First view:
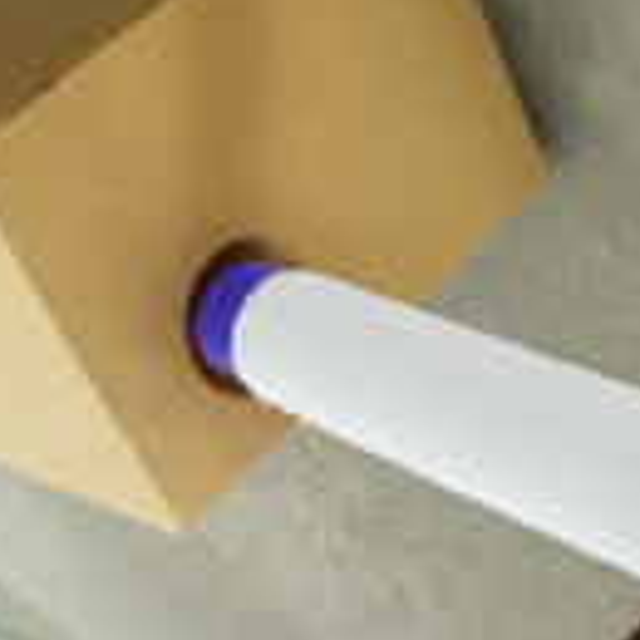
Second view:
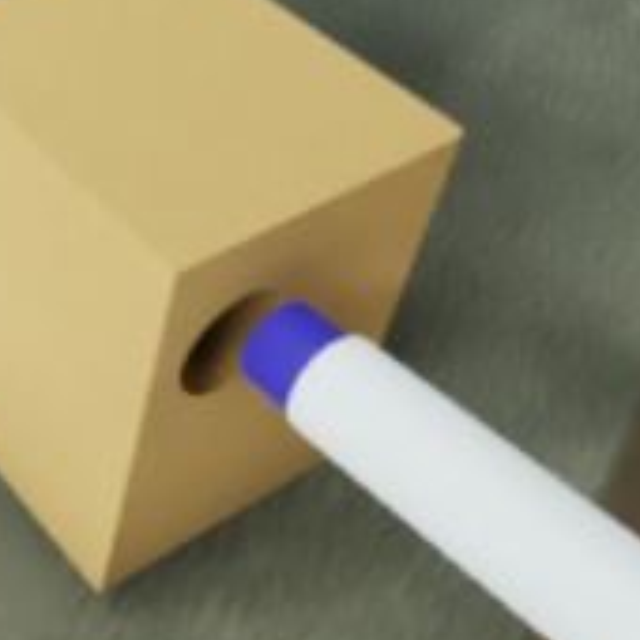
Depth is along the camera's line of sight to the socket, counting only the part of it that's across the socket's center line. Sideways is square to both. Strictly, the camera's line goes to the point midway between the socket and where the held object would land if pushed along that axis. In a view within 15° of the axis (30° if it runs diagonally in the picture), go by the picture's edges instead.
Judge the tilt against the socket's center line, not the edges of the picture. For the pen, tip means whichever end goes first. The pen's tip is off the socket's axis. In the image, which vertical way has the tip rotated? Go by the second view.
Down

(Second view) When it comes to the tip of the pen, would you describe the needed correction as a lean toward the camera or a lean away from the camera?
Toward

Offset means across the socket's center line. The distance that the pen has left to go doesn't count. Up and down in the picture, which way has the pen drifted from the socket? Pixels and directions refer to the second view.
Up
